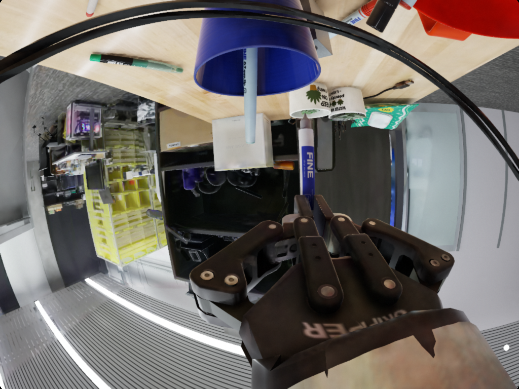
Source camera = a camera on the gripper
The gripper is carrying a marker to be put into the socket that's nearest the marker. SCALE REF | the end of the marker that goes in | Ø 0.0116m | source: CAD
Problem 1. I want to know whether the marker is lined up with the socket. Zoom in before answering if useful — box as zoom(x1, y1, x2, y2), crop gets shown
zoom(180, 30, 350, 200)
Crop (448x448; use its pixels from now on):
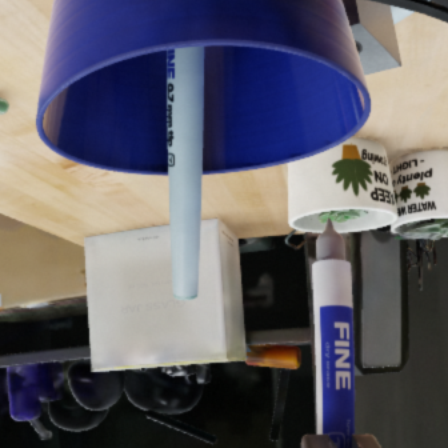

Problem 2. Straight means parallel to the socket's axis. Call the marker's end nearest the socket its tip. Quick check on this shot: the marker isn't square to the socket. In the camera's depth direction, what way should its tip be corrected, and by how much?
Toward the camera, 7.8°

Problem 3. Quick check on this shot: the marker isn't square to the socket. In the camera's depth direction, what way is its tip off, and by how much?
Away from the camera, 7.8°

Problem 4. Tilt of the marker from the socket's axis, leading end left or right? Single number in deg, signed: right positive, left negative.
+1.7

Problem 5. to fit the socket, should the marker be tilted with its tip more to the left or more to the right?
left

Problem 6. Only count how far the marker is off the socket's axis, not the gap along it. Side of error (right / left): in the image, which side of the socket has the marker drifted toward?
Left

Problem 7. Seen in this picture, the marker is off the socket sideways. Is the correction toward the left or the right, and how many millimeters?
Toward the right, 9.4 mm

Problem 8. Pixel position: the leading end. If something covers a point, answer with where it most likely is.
(328, 218)

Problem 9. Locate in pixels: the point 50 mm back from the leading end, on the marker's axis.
(334, 381)

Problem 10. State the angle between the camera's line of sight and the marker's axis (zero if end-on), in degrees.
69.0 deg

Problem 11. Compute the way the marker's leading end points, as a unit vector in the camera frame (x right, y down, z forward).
[0.00, -1.00, 0.00]

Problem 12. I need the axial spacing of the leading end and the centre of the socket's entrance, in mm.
58.9 mm
